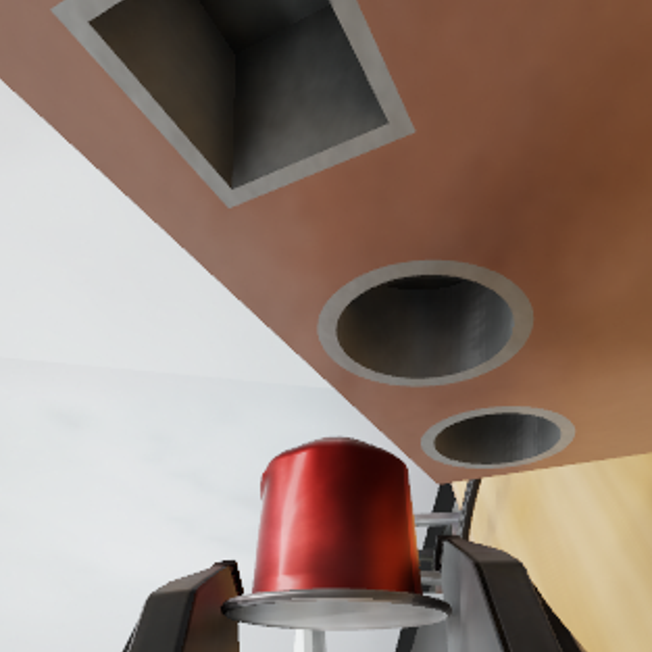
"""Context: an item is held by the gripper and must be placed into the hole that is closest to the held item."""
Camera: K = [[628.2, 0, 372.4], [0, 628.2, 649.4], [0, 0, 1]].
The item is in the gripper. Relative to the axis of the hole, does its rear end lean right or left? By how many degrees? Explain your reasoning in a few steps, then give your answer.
Leading end at (338, 450)
20 mm back along its center line: (337, 568)
If it were straight, that would be at (336, 569)
The difference has a component of 0.8 px right
At about 6.11 px/mm, that's 0.8 / 6.11 = 0.1 mm
Its rear end leans asin(0.1 / 20) = 0° that way
=> 0°

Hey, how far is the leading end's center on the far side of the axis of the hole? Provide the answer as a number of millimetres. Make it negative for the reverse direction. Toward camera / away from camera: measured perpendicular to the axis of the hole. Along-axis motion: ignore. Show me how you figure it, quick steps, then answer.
Leading end at (338, 450), hole at (424, 333)
Gap along the axis ≈ 17.4 mm
Pushed straight in, it lands at (339, 349)
Its miss has a component of 15.9 px farther from the camera
Scale that way ≈ 3.45 px/mm
Offset = 15.9 / 3.45 = 4.6 mm
=> 4.6

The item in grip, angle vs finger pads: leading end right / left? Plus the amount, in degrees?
right, 4°
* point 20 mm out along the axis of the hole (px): (424, 454)
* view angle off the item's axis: 68°
